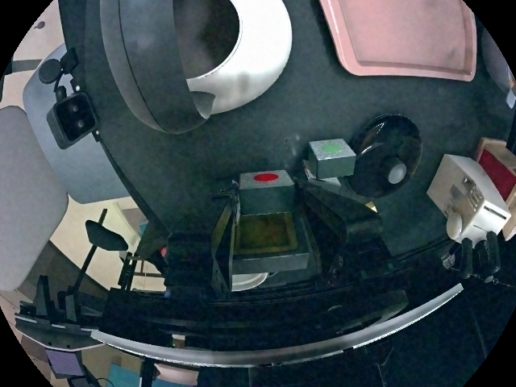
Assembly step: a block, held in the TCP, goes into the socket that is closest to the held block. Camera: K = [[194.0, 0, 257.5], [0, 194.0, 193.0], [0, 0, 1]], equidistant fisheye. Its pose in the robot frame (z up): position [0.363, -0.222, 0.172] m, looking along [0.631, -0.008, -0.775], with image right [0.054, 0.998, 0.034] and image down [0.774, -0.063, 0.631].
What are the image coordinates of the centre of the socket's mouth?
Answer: (262, 227)

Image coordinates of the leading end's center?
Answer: (266, 204)

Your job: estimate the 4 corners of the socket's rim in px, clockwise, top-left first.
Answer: (237, 212), (285, 207), (292, 244), (235, 249)

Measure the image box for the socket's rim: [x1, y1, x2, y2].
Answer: [235, 207, 292, 249]

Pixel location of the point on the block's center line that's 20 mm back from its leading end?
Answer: (265, 179)

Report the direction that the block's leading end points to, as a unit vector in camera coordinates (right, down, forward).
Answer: [0.06, 0.94, 0.34]

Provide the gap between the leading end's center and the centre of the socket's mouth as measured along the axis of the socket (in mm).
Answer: 13.5 mm

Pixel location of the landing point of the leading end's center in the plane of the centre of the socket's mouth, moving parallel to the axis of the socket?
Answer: (267, 216)

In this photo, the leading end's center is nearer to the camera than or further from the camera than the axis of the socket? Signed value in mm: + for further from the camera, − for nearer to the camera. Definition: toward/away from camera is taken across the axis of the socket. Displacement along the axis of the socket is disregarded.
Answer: 11.1

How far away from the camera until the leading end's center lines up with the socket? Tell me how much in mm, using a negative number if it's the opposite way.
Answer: -11.1

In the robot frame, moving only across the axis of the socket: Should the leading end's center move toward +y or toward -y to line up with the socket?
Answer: -y

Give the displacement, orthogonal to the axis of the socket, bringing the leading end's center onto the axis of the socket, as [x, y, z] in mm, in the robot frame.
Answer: [0.2, -4.3, 11.2]

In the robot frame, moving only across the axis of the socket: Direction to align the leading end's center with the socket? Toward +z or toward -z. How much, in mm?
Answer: +z, 11.2 mm

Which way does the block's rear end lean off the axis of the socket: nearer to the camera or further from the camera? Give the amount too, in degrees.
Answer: further, 19 degrees

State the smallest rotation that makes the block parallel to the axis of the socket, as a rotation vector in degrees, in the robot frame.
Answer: [-1, 19, 2]

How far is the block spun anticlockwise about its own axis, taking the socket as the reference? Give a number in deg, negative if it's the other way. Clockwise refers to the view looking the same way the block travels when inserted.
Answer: 3

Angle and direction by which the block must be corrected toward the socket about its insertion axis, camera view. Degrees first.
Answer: 3° clockwise

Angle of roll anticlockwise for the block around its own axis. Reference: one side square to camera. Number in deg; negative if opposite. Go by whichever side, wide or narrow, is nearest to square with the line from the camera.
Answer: 5

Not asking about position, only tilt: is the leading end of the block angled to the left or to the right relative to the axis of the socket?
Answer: left

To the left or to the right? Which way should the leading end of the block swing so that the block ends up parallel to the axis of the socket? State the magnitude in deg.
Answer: right, 3 degrees

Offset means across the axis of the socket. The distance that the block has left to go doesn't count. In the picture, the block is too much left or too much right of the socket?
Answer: Too much right

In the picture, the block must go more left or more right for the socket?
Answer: More left

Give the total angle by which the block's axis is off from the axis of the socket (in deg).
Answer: 19 degrees
